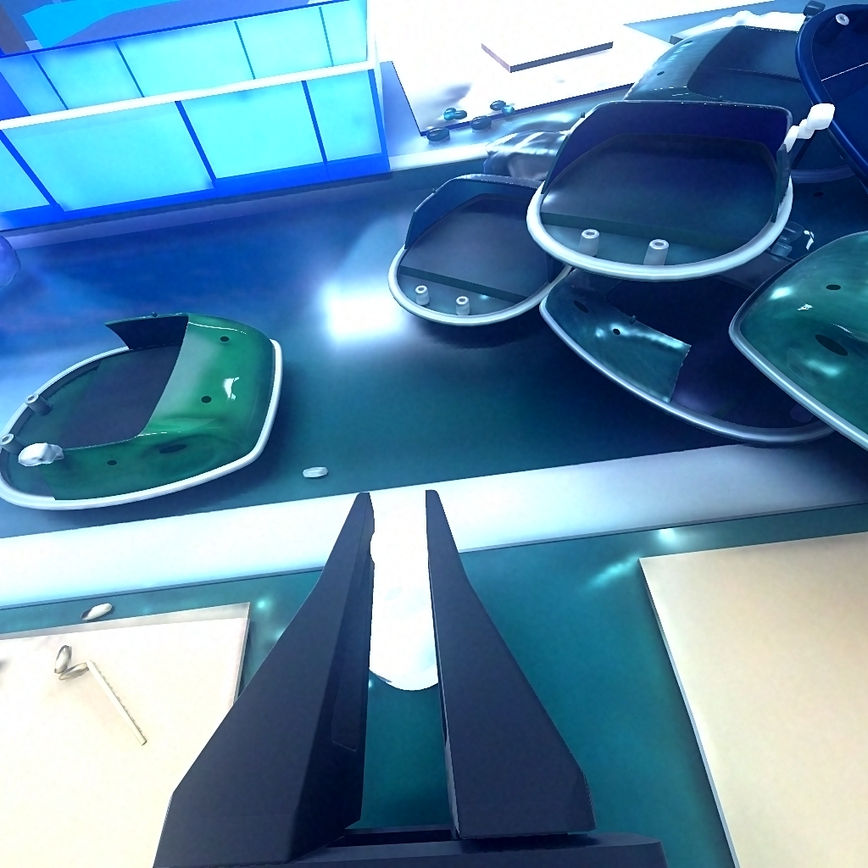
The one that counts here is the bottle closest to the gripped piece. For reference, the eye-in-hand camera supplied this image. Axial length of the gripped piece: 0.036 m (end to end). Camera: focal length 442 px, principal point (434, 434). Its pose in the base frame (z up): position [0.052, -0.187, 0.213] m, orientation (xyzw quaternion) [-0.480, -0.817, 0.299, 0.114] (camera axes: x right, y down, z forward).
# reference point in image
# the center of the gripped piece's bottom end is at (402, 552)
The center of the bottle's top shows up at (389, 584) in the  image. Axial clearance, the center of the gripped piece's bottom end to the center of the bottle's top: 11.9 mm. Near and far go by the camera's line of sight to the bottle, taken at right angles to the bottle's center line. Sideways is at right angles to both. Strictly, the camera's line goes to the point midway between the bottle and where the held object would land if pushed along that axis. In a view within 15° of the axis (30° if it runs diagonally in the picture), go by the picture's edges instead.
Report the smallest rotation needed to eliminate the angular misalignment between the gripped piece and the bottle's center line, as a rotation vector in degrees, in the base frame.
[13, -11, 0]

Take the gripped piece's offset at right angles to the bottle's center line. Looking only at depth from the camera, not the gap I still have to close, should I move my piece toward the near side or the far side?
Toward the near side.

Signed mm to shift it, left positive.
8.2 mm

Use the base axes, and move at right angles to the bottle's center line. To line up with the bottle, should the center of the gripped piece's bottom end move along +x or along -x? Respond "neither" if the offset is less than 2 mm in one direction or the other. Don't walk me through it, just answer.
+x

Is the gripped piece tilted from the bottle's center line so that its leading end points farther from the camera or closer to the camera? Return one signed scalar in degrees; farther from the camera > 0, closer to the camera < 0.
16.2

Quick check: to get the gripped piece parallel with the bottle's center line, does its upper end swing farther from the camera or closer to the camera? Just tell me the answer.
Farther

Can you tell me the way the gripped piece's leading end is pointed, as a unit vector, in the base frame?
[-0.18, -0.22, -0.96]
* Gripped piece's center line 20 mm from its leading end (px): (397, 544)
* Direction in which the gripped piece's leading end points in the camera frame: [0.01, 0.37, 0.93]
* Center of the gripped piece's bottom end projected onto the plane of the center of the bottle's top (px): (408, 566)
